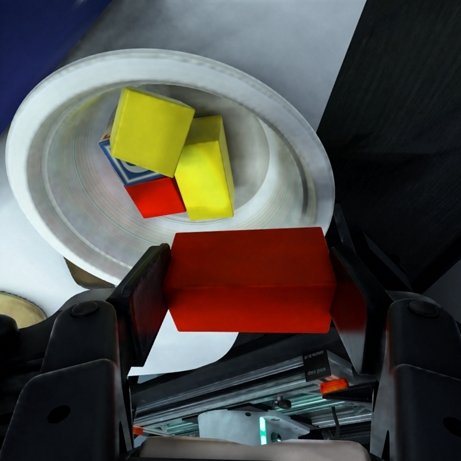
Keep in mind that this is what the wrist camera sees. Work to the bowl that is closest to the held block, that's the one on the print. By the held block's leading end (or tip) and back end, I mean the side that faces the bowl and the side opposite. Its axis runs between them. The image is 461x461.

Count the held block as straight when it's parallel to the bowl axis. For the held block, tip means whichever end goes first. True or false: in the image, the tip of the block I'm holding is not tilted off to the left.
True
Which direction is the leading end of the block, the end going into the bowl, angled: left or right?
right
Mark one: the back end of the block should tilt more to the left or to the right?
right
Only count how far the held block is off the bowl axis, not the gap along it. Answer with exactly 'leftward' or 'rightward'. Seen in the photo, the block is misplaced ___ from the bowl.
rightward
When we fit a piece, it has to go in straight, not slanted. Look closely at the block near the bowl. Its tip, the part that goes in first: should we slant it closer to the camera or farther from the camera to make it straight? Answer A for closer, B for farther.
A
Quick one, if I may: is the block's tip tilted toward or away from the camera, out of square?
Away
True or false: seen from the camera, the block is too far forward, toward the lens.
True
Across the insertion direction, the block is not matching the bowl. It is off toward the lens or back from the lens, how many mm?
Toward the lens, 14.4 mm.
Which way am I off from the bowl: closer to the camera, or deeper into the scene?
Closer to the camera.
